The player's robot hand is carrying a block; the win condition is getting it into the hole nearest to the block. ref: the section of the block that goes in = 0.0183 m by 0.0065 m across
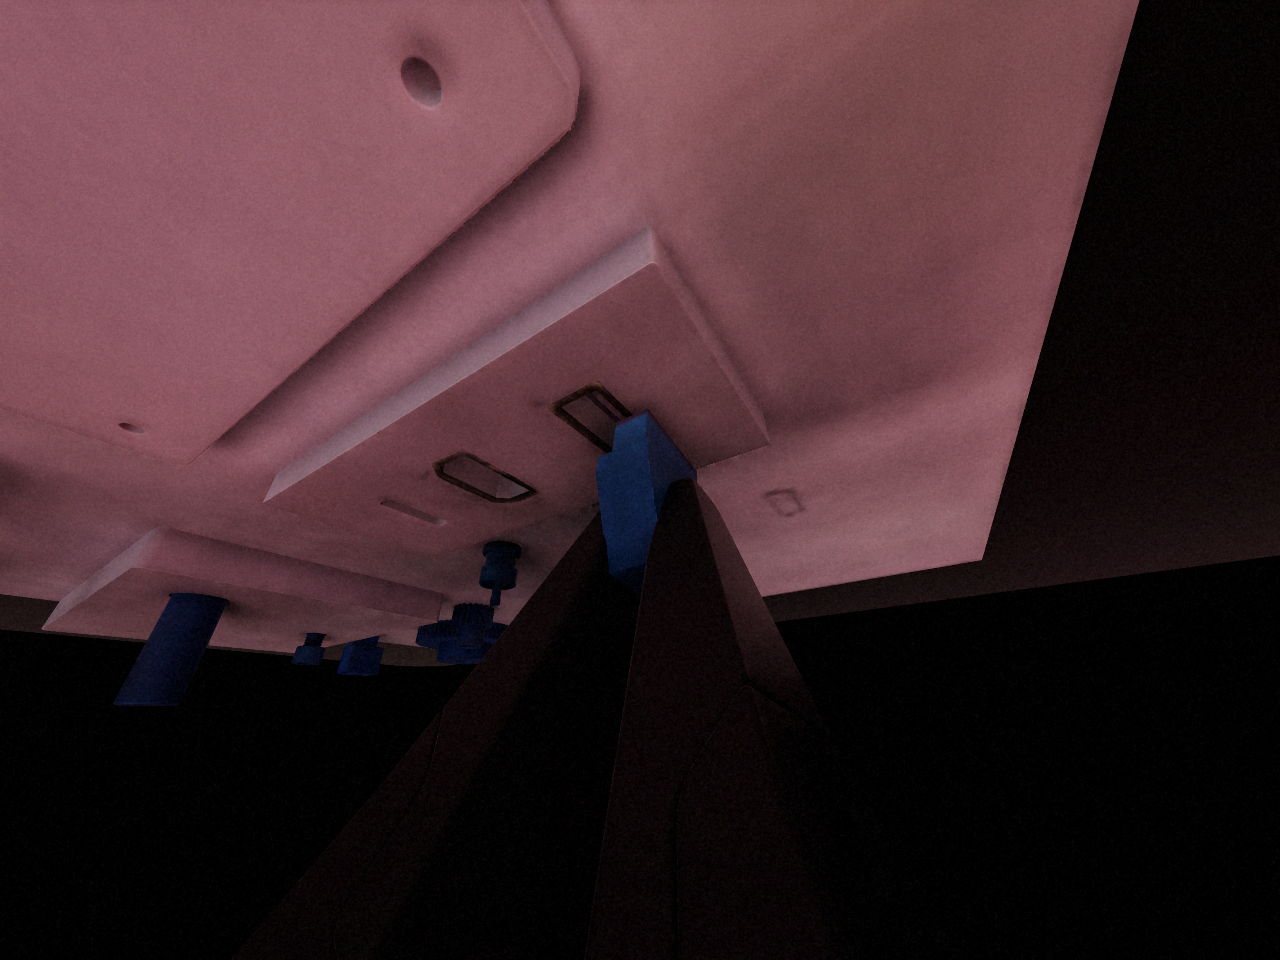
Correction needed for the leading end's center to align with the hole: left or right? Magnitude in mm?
9.2 mm left

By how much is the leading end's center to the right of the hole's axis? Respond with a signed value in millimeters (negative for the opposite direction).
9.2

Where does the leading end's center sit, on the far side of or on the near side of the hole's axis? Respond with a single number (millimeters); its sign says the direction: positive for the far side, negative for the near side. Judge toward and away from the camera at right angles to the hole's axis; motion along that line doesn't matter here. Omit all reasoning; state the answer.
-3.4

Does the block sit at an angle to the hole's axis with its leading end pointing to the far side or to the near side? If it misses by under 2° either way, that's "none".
Far side

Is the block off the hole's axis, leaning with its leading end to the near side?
No

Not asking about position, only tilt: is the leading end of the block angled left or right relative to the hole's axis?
Right

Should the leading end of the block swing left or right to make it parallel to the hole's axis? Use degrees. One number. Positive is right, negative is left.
-5

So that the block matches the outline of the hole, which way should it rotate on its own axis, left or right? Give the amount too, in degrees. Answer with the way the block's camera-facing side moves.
0°
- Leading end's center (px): (658, 448)
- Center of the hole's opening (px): (610, 428)
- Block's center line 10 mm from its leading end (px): (656, 491)
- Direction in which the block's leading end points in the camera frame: [0.06, -0.76, 0.64]
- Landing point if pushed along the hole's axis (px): (656, 416)
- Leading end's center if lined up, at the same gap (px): (610, 460)
